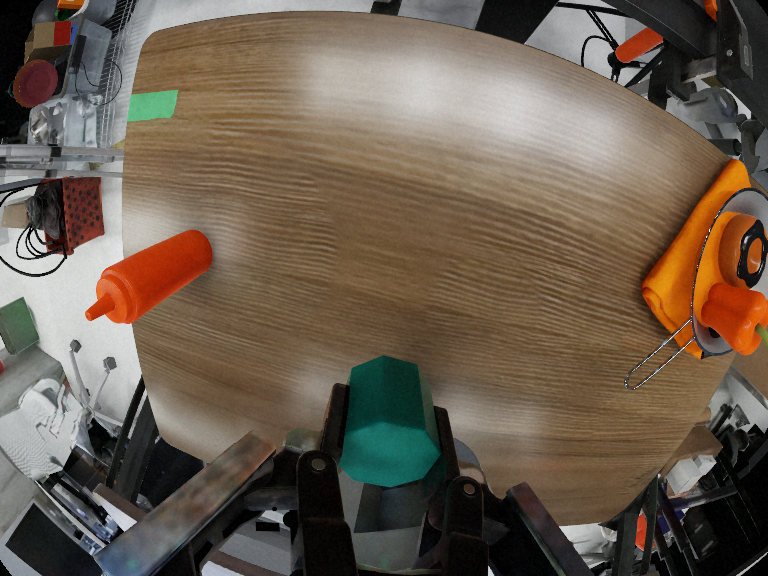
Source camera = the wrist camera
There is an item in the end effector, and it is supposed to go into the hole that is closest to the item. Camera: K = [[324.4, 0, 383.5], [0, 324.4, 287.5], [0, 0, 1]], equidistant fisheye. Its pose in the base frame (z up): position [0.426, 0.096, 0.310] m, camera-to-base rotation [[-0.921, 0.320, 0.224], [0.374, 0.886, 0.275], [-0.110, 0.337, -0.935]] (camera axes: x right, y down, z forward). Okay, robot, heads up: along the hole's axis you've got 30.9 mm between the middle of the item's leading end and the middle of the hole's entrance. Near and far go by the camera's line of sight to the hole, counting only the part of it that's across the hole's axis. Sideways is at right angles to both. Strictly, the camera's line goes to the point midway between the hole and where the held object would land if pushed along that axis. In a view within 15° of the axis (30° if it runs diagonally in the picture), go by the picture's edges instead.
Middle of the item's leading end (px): (405, 446)
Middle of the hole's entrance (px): (395, 494)
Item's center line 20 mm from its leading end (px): (385, 419)
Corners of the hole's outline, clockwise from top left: (366, 470), (432, 455), (432, 524), (353, 533)
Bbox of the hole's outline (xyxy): [353, 455, 432, 533]
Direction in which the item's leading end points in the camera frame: [0.45, 0.83, 0.33]
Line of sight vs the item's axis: 45°
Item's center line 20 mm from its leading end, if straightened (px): (386, 416)

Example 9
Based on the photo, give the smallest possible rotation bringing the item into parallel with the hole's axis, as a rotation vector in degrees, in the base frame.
[5, 0, -1]

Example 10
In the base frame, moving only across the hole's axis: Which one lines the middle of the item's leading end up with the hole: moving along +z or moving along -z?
+z

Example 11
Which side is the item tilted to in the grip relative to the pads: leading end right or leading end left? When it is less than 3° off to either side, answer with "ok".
Right

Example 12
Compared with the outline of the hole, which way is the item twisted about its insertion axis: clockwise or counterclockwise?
It's twisted counterclockwise.

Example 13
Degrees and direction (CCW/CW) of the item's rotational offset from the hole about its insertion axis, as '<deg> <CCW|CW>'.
5 CCW

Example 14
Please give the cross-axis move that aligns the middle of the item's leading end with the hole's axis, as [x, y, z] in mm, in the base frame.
[18.5, 1.0, 2.8]

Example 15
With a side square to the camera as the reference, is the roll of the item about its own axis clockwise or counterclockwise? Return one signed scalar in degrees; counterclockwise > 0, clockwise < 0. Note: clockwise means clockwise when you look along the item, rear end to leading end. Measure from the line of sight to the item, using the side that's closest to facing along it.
-24

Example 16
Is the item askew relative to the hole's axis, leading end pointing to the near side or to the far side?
Far side

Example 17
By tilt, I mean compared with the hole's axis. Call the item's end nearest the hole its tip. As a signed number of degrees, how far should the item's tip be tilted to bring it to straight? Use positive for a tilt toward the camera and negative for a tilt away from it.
+3°

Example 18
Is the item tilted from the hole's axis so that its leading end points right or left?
Right

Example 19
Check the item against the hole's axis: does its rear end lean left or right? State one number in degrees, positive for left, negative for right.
+3

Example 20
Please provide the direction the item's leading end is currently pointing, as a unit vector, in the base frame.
[-0.07, 0.99, -0.08]
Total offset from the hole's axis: 19 mm
